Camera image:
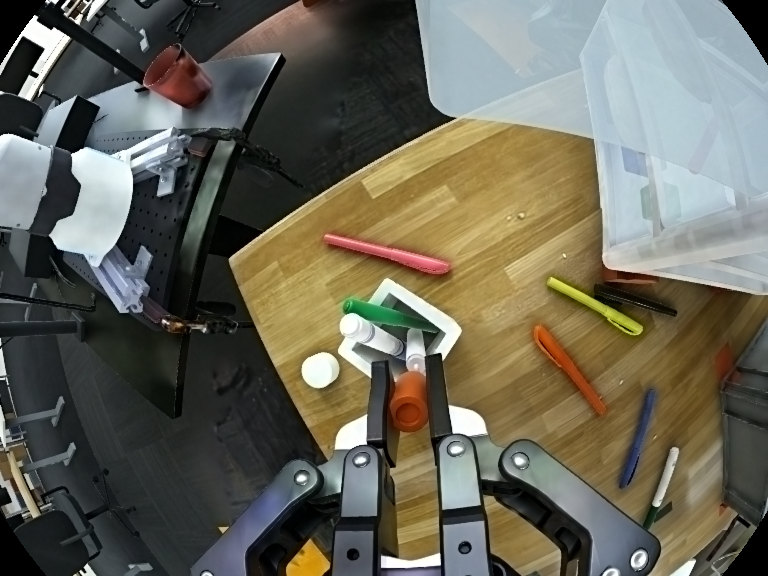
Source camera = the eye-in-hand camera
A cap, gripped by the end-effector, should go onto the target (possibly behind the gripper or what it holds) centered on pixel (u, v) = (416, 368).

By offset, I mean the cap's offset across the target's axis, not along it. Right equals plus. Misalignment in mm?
2 mm

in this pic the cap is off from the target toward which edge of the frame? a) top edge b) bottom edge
a

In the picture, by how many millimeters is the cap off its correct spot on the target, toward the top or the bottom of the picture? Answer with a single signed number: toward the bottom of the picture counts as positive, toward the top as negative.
-4 mm

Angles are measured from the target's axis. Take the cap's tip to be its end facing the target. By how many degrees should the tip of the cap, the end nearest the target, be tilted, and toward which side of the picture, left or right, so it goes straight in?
2° to the right

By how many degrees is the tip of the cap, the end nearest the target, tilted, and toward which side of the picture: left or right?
2° to the left

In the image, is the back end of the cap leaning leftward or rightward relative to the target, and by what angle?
Rightward, 2°
